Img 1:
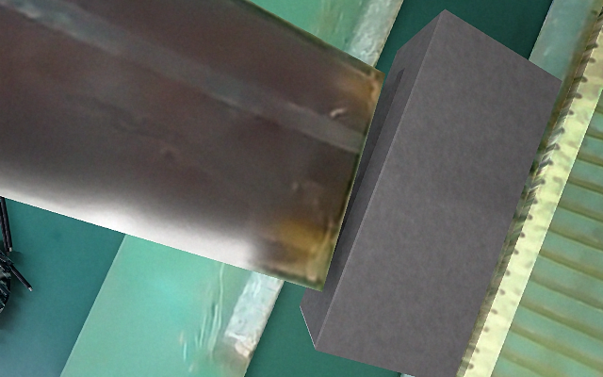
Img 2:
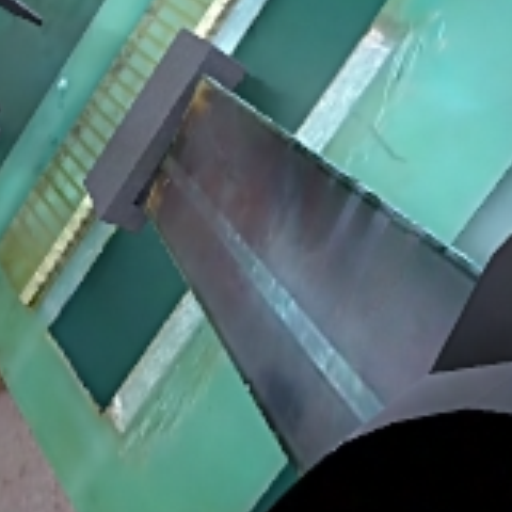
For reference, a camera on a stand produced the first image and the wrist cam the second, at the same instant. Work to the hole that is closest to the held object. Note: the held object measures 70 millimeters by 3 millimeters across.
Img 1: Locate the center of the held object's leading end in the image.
(355, 174)

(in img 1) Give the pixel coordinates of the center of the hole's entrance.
(361, 174)

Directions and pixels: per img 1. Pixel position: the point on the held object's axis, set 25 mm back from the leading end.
(278, 141)

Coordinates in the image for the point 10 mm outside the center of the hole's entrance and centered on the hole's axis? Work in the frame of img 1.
(333, 162)

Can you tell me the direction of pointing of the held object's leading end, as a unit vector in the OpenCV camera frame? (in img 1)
[0.91, 0.35, 0.22]

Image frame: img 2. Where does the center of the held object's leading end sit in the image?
(175, 143)

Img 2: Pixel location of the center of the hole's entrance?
(174, 145)

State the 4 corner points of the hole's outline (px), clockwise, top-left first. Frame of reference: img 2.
(212, 80), (218, 84), (138, 208), (131, 205)

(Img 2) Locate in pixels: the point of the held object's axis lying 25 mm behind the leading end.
(191, 162)

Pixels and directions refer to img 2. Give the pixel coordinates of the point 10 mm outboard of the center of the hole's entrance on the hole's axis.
(181, 152)

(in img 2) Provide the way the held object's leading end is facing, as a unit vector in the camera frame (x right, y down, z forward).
[-0.40, -0.35, 0.85]

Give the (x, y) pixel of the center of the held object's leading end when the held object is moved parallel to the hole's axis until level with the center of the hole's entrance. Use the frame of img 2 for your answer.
(173, 141)

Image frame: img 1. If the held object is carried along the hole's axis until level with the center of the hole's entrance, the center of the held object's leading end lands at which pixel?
(362, 177)

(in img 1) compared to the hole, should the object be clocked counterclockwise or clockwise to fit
clockwise

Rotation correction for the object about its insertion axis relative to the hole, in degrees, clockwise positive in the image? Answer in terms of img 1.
+10

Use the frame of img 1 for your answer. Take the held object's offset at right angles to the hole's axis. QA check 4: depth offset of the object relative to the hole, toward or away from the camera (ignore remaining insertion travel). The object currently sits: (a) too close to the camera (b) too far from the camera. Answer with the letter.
a

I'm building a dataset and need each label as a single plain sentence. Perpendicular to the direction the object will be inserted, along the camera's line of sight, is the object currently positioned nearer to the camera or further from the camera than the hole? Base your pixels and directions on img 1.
It is positioned nearer to the camera.

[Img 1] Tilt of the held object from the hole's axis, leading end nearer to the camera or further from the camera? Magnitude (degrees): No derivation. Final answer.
2° further

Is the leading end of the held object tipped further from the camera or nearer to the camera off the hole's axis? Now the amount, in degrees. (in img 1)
2° further

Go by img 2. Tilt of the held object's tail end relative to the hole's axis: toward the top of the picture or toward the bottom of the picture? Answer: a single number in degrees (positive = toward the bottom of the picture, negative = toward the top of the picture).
-1

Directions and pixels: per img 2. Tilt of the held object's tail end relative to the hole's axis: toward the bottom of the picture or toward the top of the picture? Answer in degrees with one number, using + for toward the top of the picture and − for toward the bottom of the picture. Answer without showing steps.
+1

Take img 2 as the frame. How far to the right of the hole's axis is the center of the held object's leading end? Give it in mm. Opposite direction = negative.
-1
